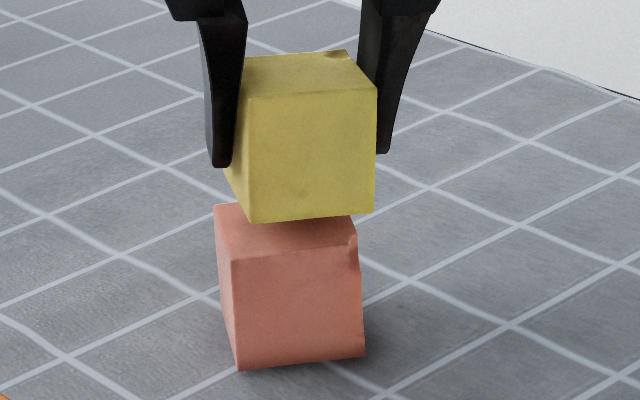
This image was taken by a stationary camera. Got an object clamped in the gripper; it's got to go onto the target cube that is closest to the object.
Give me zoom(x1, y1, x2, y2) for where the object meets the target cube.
zoom(100, 50, 400, 350)
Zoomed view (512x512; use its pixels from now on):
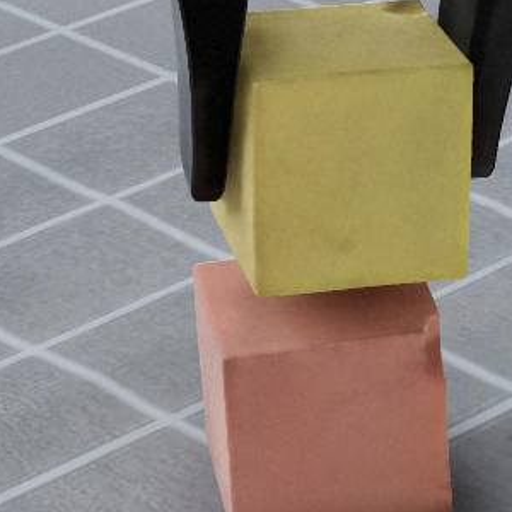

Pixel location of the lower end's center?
[337, 245]

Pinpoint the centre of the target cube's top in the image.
[317, 293]

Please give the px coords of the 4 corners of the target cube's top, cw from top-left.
[190, 259], [405, 232], [450, 328], [221, 358]

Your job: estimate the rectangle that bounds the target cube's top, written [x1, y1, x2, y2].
[190, 232, 450, 358]

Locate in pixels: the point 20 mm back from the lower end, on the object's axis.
[340, 126]

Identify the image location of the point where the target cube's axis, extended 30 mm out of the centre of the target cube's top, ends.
[306, 119]

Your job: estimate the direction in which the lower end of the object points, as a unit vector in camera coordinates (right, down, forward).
[-0.03, 0.91, 0.40]

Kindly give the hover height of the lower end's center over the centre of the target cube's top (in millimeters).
8.0

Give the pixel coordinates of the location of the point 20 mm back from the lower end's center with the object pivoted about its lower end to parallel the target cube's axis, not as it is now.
[330, 128]

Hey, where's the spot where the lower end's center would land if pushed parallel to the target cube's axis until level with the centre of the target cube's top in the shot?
[339, 290]

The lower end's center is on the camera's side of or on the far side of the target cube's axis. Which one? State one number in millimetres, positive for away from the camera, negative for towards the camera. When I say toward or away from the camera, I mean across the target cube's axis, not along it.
+0.5

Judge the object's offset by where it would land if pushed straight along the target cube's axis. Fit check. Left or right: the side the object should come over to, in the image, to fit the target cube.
Left

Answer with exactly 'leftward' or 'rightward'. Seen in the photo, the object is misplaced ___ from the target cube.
rightward

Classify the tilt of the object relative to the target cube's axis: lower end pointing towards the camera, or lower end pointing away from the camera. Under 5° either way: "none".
none

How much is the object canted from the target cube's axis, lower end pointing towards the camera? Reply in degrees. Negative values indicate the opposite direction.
+2

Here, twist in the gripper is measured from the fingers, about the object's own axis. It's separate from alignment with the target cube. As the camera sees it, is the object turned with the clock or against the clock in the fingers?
against

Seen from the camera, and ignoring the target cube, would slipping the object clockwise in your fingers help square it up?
Yes

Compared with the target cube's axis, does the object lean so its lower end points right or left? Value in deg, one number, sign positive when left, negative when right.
+5

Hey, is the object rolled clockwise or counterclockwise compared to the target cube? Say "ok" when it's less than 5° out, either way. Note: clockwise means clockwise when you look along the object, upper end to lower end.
ok

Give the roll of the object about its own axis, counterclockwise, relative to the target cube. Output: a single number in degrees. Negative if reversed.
+4
